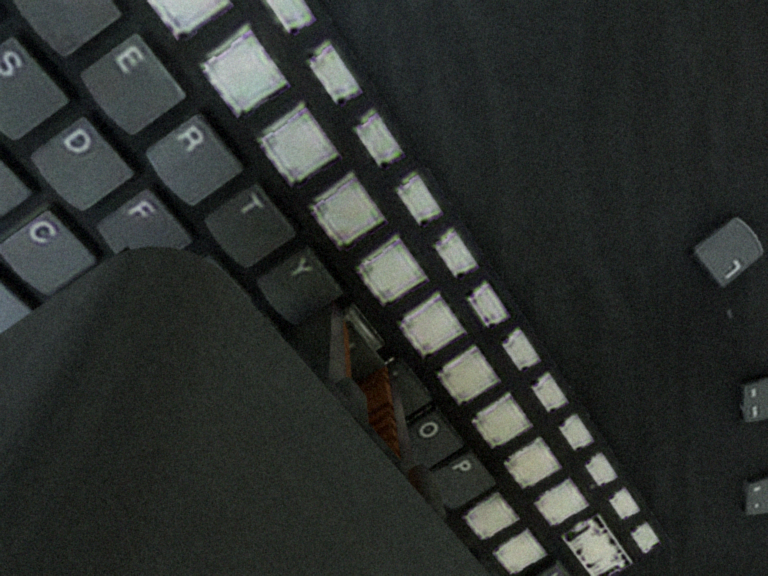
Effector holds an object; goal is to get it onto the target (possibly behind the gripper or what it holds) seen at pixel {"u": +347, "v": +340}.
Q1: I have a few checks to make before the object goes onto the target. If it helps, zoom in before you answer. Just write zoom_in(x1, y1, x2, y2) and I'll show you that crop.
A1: zoom_in(290, 270, 440, 420)
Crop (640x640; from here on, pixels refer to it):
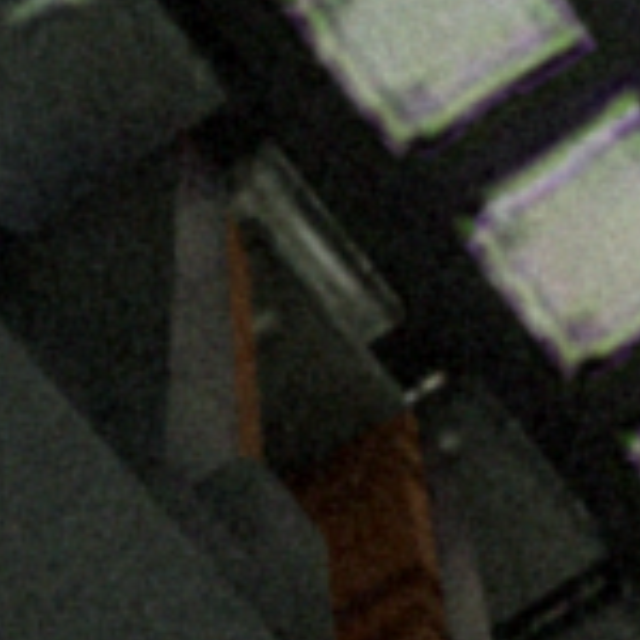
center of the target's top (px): (246, 300)
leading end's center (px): (223, 376)
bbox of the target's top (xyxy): [80, 150, 408, 443]
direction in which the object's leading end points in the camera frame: [-0.07, -0.46, 0.89]
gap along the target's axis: 2.6 mm
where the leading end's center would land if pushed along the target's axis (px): (217, 353)
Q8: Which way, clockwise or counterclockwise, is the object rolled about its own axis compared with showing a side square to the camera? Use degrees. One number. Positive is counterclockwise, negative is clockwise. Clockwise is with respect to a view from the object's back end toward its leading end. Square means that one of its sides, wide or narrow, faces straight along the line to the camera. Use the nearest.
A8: 33
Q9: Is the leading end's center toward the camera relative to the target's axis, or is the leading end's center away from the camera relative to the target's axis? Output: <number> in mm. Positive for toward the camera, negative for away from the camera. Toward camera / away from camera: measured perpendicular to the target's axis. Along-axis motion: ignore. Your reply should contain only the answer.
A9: -2.9
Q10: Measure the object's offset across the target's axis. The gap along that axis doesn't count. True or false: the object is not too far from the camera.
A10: False
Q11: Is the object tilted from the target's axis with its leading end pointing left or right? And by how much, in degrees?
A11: 7° right
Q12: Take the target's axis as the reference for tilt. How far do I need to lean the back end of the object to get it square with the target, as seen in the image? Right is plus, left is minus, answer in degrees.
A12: 7°
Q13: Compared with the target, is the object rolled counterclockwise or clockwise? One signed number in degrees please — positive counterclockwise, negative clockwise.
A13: 1
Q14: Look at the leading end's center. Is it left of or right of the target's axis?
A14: left
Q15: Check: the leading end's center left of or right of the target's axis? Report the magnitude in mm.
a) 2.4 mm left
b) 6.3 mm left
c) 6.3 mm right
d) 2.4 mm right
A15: a
